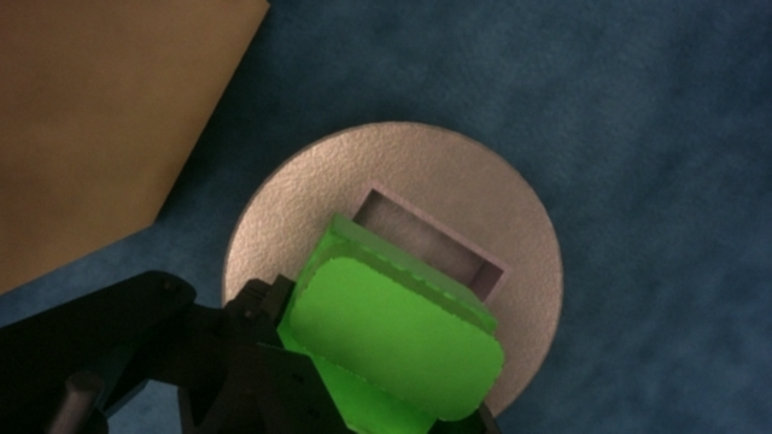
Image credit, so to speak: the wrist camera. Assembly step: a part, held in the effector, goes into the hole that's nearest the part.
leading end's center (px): (364, 318)
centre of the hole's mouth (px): (397, 296)
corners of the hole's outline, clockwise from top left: (372, 187), (504, 271), (419, 397), (287, 322)
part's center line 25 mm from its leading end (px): (366, 344)
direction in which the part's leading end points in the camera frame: [-0.08, -0.15, 0.99]
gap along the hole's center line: 3.4 mm
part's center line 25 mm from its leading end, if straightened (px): (365, 344)
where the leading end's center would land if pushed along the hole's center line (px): (363, 315)

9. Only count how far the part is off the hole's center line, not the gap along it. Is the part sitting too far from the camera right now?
Yes

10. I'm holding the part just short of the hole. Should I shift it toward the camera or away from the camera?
I should shift it toward the camera.

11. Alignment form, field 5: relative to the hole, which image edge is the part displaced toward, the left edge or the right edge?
Left edge

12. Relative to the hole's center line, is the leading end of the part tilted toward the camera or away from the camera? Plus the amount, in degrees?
0 degrees
